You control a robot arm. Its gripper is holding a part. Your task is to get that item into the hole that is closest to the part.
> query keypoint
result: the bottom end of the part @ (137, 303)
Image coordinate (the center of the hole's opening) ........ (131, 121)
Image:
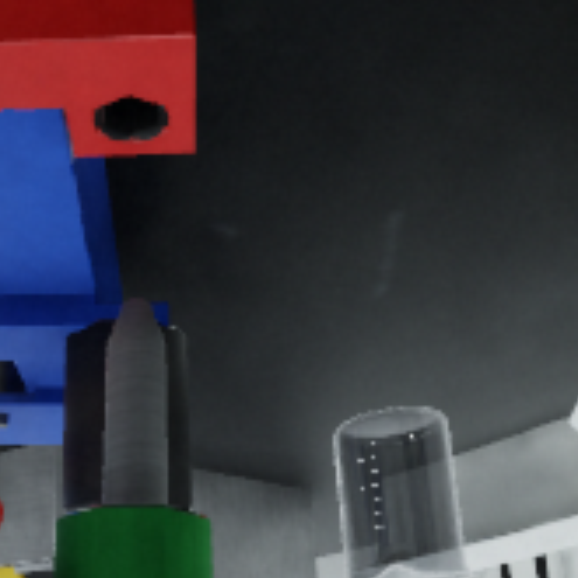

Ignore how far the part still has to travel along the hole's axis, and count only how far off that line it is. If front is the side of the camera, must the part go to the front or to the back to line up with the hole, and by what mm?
To the back, 4.6 mm.

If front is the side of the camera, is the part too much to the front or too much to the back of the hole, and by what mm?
Too much to the front, 4.6 mm.

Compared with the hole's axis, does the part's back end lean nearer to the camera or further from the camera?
Nearer

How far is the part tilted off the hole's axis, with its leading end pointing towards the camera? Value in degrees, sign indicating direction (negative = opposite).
-6
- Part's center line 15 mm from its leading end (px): (135, 435)
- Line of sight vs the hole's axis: 55 deg
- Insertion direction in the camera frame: [-0.02, -0.81, 0.59]
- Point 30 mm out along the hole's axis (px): (133, 349)
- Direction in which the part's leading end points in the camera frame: [0.00, -0.74, 0.67]
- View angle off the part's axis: 60 deg
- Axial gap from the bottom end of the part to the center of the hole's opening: 26.6 mm
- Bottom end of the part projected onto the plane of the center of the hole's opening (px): (134, 99)
